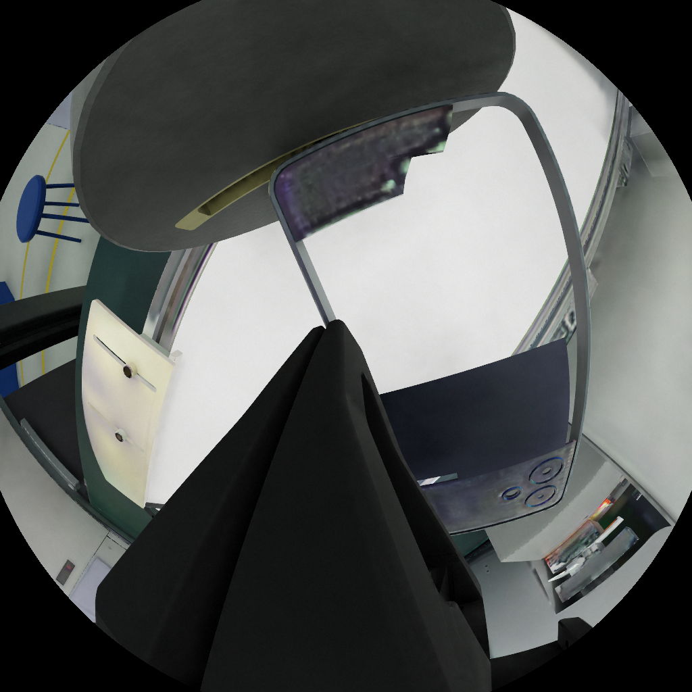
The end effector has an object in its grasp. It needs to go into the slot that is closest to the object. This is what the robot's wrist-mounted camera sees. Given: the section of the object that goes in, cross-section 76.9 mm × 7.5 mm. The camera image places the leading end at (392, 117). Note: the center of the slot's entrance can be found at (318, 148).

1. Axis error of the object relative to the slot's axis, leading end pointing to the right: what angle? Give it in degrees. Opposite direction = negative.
3
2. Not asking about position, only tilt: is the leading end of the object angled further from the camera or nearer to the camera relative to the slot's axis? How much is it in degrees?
1° further
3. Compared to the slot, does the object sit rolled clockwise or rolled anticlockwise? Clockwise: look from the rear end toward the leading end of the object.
anticlockwise
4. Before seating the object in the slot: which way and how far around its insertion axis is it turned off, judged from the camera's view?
counterclockwise 14°
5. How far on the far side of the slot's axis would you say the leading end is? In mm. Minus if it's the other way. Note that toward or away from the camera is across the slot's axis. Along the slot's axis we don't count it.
-6
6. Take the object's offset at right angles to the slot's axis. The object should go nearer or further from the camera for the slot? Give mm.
Further, 6 mm.
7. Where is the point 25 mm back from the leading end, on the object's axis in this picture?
(433, 198)
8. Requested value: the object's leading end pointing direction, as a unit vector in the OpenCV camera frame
[-0.38, -0.88, -0.27]
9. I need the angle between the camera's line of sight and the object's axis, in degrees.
63
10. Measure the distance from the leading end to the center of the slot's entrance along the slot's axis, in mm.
4
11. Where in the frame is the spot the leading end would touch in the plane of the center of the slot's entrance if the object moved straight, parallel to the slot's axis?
(384, 105)
